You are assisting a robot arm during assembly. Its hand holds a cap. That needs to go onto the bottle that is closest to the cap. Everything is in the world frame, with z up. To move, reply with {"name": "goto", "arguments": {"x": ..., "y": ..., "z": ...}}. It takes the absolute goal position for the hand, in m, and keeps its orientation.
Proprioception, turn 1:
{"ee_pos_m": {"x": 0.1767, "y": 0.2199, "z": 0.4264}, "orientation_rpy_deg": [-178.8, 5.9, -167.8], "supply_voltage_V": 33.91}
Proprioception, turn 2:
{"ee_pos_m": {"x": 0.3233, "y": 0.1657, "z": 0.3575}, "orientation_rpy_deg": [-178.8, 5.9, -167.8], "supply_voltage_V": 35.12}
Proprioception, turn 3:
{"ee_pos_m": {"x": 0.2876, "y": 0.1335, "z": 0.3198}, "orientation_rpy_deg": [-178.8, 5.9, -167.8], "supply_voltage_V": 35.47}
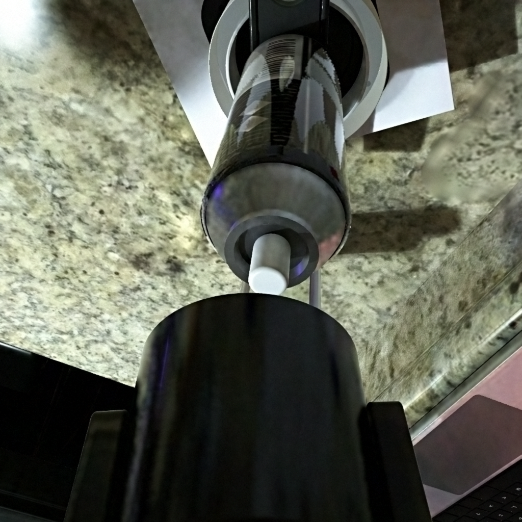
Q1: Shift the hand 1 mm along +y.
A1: {"name": "goto", "arguments": {"x": 0.2876, "y": 0.1345, "z": 0.3198}}
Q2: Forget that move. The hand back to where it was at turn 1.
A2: {"name": "goto", "arguments": {"x": 0.1767, "y": 0.2199, "z": 0.4264}}
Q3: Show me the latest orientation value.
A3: [-178.8, 5.9, -167.8]
